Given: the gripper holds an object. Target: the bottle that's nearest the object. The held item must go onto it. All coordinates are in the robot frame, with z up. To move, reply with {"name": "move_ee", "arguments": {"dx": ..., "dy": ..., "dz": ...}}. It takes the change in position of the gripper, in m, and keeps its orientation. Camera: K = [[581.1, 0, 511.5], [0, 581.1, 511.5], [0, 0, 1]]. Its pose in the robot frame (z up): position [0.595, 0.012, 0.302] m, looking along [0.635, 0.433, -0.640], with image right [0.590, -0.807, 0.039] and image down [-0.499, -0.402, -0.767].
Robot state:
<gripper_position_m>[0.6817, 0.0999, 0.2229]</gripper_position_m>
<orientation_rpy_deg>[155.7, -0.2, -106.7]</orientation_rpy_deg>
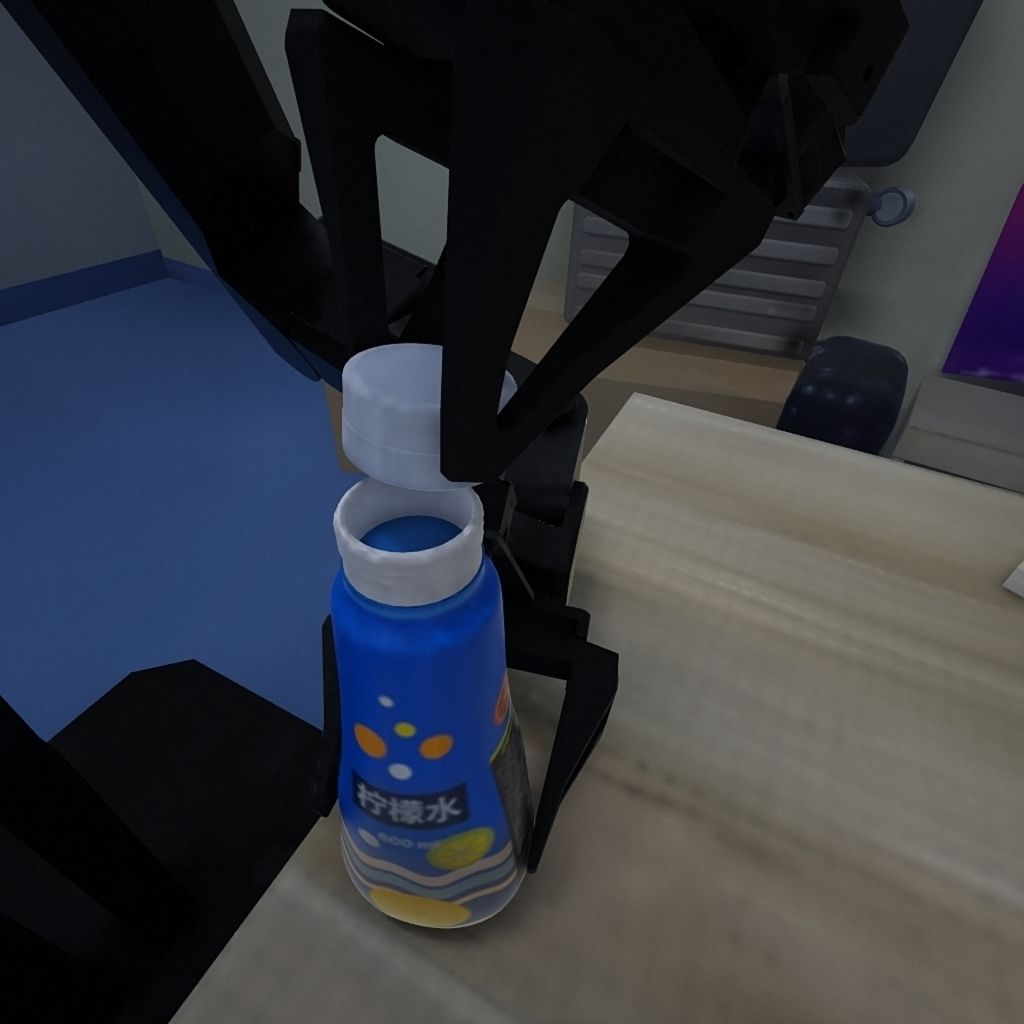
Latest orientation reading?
[155.7, -0.2, -106.7]
